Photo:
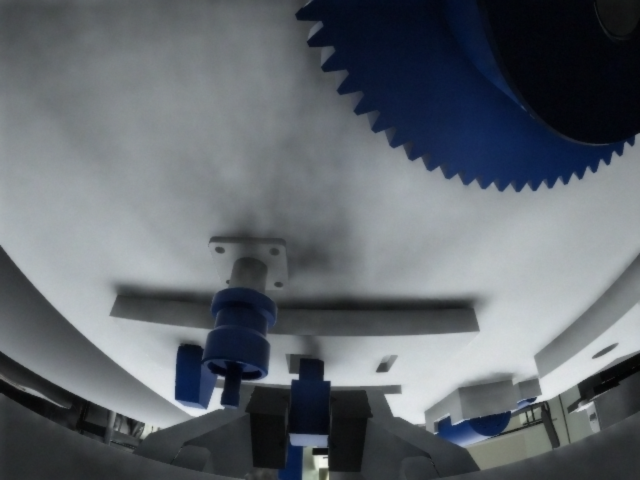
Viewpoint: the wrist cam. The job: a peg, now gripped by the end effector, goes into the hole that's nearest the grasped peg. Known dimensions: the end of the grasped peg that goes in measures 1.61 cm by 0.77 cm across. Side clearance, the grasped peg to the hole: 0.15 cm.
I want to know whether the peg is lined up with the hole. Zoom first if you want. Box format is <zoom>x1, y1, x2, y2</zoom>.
<zoom>230, 320, 390, 480</zoom>
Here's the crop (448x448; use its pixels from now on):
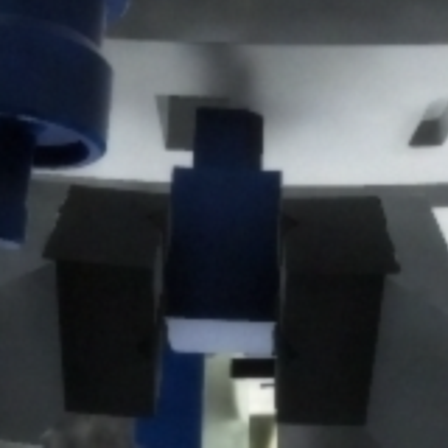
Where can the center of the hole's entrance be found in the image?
(203, 127)
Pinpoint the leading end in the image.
(230, 136)
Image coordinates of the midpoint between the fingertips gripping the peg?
(224, 245)
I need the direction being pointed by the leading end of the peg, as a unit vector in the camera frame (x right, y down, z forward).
[0.03, -0.67, 0.74]
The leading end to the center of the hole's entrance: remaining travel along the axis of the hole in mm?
1 mm
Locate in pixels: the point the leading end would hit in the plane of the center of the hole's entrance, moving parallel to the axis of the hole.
(230, 128)
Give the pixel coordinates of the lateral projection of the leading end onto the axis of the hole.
(203, 135)
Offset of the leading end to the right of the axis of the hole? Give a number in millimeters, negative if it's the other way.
3
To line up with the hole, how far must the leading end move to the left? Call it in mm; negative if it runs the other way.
3
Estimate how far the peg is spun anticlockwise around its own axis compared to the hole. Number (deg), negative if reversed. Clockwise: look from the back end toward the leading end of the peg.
0.4
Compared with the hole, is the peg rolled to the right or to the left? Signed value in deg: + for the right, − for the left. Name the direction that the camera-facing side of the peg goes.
-0.4
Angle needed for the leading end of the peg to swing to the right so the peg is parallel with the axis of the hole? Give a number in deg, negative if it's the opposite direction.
-0.9
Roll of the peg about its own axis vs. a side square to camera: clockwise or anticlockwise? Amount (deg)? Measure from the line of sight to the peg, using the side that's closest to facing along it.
1.0° anticlockwise
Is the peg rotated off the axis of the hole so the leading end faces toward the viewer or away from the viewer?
away
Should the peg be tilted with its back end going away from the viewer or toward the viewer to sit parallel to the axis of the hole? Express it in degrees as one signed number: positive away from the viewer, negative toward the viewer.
4.4
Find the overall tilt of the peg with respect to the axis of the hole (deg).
4.4
